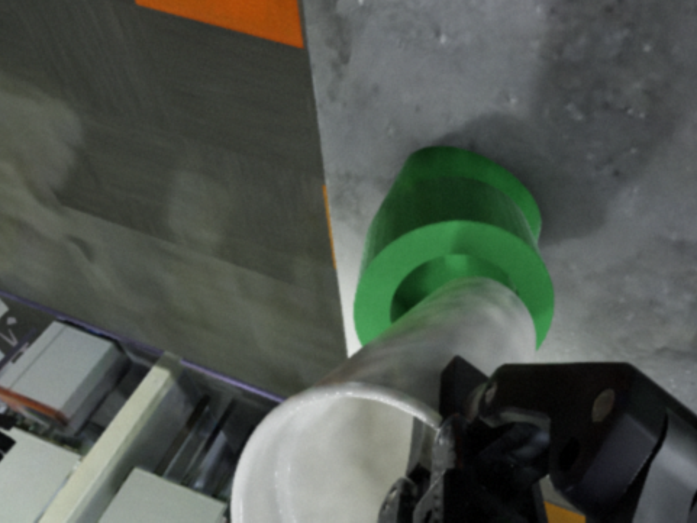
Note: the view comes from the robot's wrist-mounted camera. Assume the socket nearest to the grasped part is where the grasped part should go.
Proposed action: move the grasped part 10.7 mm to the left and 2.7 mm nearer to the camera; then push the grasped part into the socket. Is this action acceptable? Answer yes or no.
No. Tilt the grasped part's rear end 17° to the right and 18° further from the camera, pivoting on its leading end. Then make that move, and push it straight in.
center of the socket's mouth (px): [455, 311]
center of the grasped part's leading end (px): [477, 333]
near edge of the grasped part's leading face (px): [475, 275]
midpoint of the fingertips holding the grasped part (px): [459, 396]
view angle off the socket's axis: 37°
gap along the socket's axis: 17.8 mm
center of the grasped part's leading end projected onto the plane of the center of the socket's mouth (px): [474, 312]
